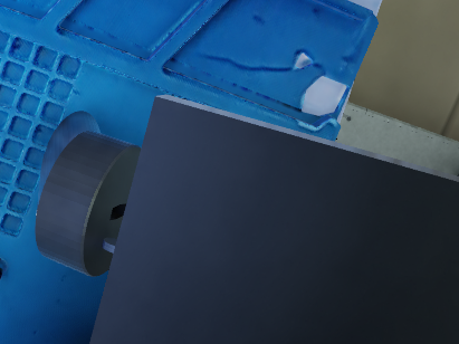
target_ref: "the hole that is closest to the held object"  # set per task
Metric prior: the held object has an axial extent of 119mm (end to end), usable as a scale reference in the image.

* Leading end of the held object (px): (104, 241)
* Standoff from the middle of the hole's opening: 0.4 mm
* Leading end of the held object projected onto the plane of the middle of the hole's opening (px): (103, 241)
